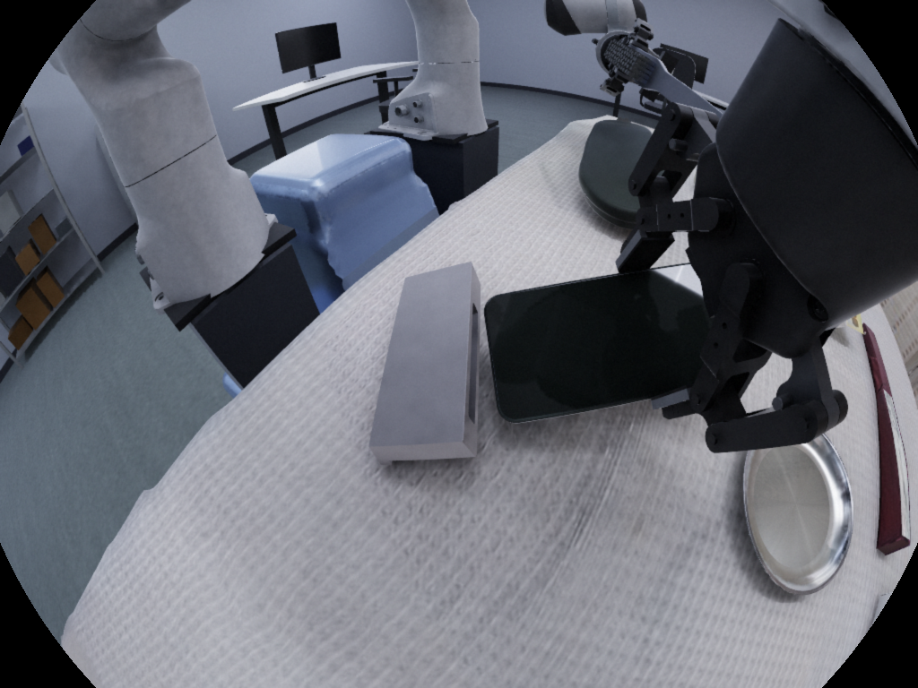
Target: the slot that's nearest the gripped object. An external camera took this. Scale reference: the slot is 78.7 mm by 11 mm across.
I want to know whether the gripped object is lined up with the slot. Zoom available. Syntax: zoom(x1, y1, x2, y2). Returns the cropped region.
zoom(360, 140, 770, 550)
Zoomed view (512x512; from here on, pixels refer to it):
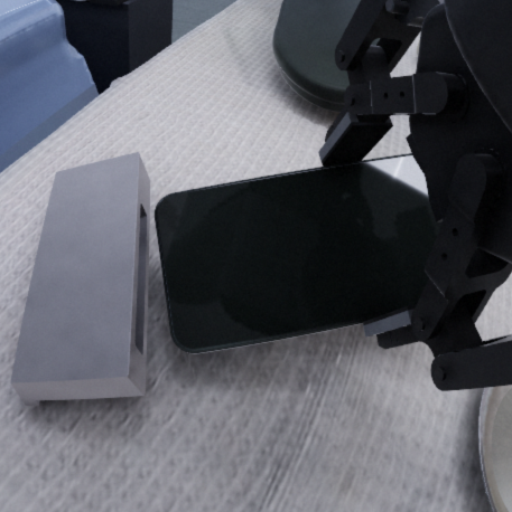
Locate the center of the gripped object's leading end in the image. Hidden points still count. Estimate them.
(162, 274)
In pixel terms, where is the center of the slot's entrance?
(141, 271)
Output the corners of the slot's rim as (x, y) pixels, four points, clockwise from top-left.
(140, 201), (147, 215), (142, 356), (134, 344)
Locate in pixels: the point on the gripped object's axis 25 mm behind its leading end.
(217, 265)
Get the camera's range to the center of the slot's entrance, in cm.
19.4 cm
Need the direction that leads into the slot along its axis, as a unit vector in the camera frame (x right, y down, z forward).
[-0.94, 0.16, 0.29]
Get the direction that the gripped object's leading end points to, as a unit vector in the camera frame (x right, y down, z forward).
[-0.97, 0.17, 0.18]
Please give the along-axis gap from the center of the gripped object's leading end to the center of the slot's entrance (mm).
8.4
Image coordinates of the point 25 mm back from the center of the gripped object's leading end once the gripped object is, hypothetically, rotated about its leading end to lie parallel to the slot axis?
(217, 265)
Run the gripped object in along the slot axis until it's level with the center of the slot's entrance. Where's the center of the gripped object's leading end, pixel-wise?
(145, 276)
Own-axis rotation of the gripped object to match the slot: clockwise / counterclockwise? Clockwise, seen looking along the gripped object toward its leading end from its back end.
Clockwise
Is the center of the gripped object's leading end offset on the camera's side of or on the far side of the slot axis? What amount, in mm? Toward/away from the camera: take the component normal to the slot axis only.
4.1 mm to the far side
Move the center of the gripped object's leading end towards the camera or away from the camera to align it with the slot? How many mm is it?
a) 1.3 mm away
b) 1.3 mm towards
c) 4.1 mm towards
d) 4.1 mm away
c
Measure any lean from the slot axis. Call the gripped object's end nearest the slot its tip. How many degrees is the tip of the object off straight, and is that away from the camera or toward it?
6.1°, toward the camera
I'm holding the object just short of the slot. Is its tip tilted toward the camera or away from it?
Toward the camera.
